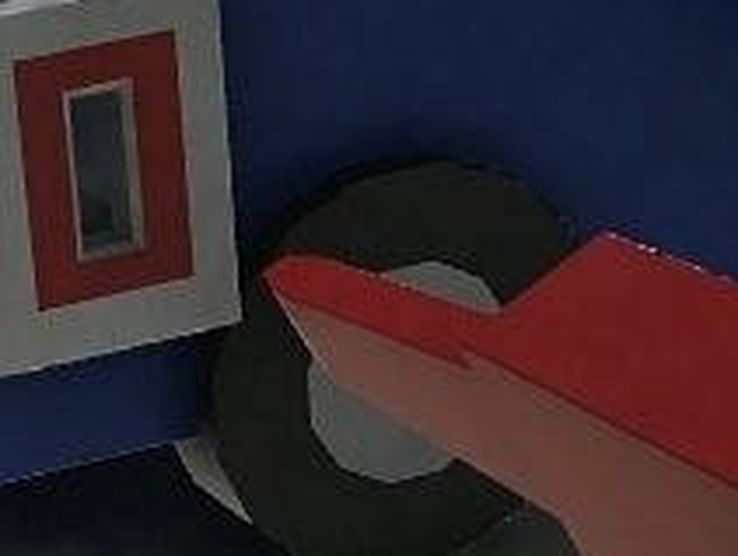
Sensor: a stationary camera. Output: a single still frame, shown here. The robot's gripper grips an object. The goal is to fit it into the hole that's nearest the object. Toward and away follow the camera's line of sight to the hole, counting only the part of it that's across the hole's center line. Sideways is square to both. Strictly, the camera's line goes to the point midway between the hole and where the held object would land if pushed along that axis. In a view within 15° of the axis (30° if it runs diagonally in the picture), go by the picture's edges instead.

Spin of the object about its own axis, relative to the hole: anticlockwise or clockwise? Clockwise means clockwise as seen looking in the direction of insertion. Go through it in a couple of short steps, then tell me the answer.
Across its leading end, its midline runs from [278, 308] to [306, 287]
Matched to the hole, that would run from [276, 301] to [309, 294]
So it's rolled about 26° anticlockwise
Answer: Anticlockwise

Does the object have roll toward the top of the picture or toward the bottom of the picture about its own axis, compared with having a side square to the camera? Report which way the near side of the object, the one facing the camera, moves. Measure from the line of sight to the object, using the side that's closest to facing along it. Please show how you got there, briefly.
Across its leading end, its midline runs from [278, 308] to [306, 287]
Square to the camera, that would run from [283, 313] to [301, 282]
So it's rolled about 25° toward the top of the picture
Answer: Up

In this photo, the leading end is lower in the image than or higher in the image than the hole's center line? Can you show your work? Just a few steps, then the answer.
Leading end at [292, 297], hole at [105, 171]
Gap along the axis ≈ 31.5 mm
Pushed straight in, it lands at [103, 195]
Its miss has a component of 21.7 px toward the bottom of the picture
Scale that way ≈ 12.47 px/mm
Offset = 21.7 / 12.47 = 1.7 mm
Answer: Lower

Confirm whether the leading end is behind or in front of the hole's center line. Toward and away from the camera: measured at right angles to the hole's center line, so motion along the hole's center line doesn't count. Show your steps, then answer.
Leading end at [292, 297], hole at [105, 171]
Gap along the axis ≈ 31.5 mm
Pushed straight in, it lands at [103, 195]
Its miss has a component of 9.3 px away from the viewer
Scale that way ≈ 11.1 px/mm
Offset = 9.3 / 11.1 = 0.8 mm
Answer: Behind
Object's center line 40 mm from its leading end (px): [685, 515]
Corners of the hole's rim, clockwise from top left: [68, 96], [127, 84], [141, 244], [84, 256]
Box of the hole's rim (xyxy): [68, 84, 141, 256]
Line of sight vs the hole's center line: 27 deg
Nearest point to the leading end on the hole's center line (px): [296, 269]
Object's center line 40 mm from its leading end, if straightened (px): [691, 514]
